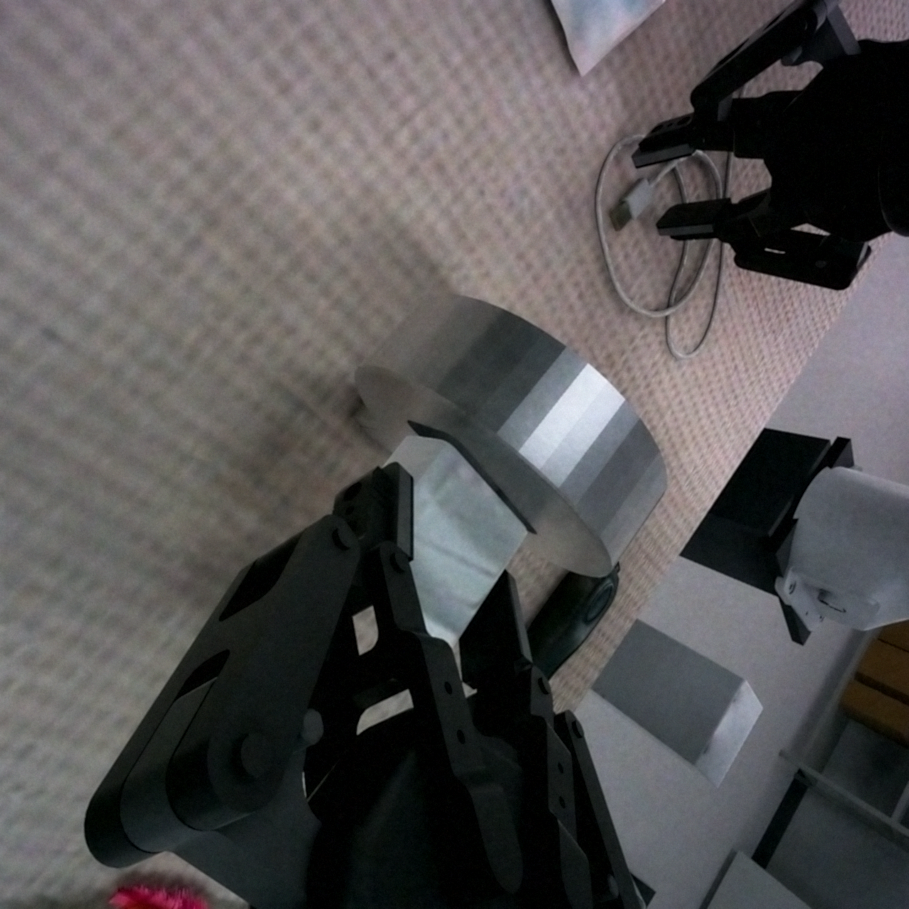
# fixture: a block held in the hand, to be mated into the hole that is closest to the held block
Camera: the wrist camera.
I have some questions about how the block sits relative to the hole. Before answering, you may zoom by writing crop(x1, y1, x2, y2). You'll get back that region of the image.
crop(370, 360, 610, 600)
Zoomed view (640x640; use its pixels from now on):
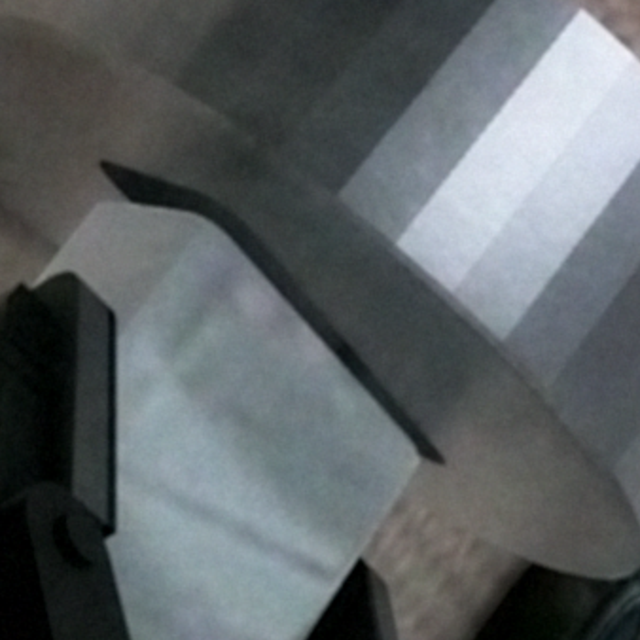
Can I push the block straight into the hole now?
Not yet. Swing the block's back end 3 deg to the left and 5 deg away from the viewer, pivoting on its leading end. Roll it 4 deg clockwise, as seen from its back end. Then slide it straight in.
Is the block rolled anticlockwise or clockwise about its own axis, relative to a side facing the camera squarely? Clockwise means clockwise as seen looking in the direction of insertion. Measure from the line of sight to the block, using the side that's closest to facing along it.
Clockwise
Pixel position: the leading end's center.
x=265, y=329
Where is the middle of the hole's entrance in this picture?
x=275, y=316
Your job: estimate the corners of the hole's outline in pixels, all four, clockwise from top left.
x=84, y=152, x=228, y=201, x=460, y=476, x=309, y=401
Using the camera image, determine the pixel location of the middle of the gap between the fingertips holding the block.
x=176, y=486
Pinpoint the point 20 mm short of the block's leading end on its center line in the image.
x=177, y=451
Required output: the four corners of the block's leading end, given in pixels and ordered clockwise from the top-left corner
x=89, y=192, x=210, y=209, x=437, y=464, x=308, y=423
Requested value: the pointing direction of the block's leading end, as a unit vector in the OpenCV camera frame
[0.57, -0.76, 0.32]
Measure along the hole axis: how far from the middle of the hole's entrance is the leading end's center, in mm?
2.5 mm
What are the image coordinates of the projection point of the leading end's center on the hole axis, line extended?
x=263, y=331
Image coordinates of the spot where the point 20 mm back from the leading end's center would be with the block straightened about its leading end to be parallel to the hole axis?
x=170, y=447
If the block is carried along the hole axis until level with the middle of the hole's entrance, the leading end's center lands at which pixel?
x=276, y=315
